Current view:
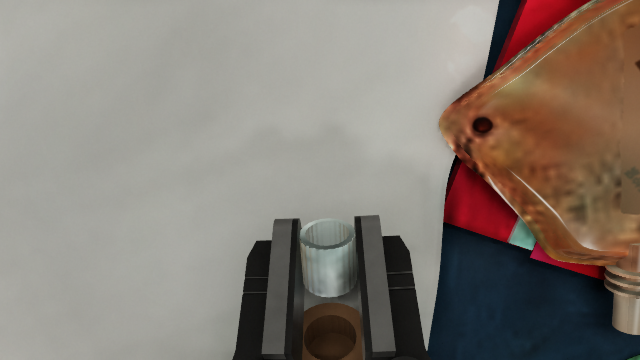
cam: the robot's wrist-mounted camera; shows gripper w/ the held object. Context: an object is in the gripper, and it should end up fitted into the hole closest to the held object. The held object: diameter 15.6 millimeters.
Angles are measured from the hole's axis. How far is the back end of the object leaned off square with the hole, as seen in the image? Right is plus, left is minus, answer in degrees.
2°
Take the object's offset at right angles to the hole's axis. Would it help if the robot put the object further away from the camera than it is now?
No
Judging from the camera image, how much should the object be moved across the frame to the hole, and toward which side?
1.8 mm toward the left
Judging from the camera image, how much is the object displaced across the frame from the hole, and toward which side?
1.8 mm toward the right
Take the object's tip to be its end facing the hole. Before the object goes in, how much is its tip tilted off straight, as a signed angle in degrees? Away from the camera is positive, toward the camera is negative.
-9°
